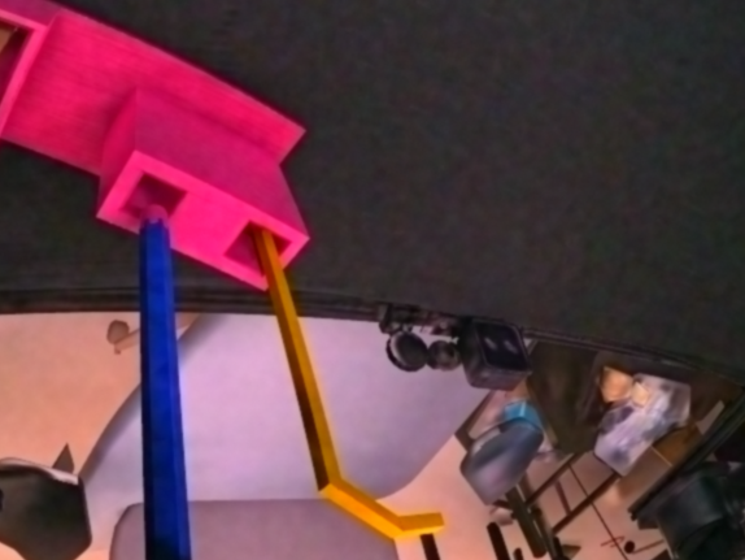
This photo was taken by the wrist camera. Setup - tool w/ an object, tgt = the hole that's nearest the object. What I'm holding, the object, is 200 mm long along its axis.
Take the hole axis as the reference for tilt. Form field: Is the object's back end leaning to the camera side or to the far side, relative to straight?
The back end leans 4° to the far side.
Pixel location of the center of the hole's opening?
[152, 200]
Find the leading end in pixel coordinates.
[153, 214]
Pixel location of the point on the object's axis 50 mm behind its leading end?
[156, 297]
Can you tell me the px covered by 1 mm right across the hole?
2.5
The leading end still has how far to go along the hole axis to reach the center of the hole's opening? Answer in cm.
0.78 cm
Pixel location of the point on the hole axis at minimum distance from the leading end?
[152, 210]
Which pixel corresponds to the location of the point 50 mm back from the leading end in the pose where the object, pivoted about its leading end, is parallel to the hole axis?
[157, 288]
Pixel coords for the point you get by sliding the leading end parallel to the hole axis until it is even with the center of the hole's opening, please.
[153, 204]
